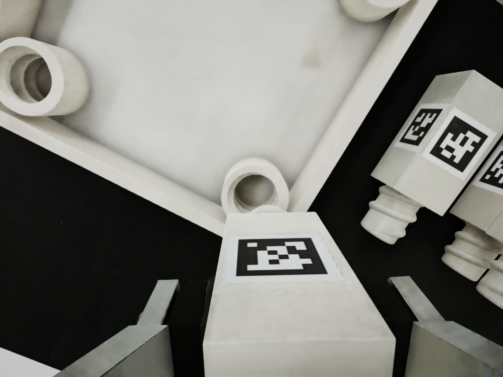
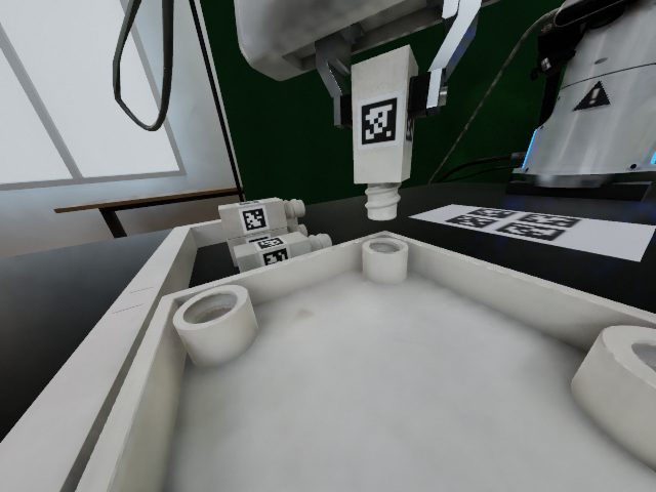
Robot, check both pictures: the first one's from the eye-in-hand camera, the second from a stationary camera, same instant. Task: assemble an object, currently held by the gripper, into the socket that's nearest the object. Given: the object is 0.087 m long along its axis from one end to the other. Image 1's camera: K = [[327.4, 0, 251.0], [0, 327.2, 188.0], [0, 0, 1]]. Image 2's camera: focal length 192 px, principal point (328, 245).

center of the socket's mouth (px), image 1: (253, 196)
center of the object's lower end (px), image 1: (267, 226)
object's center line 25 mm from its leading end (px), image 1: (271, 252)
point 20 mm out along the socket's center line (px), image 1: (254, 209)
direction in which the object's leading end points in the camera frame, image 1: [-0.01, -0.25, 0.97]
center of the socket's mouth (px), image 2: (385, 245)
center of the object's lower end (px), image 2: (381, 217)
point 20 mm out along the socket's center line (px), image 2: (386, 219)
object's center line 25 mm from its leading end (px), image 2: (382, 181)
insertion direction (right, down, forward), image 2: [0.09, 0.92, 0.38]
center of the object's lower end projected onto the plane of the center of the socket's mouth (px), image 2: (381, 241)
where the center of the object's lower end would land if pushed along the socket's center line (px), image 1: (264, 212)
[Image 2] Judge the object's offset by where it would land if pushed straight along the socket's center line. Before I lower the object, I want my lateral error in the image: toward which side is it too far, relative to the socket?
The left.
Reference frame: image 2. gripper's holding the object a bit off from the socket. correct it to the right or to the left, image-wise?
to the right
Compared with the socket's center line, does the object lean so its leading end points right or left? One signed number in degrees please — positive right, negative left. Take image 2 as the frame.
0
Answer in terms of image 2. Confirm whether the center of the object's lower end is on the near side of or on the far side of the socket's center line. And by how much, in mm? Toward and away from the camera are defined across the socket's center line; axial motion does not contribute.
9.1 mm to the far side
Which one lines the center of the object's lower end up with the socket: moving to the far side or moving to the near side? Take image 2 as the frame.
near side
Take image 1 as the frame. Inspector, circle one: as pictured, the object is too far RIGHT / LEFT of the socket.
Right
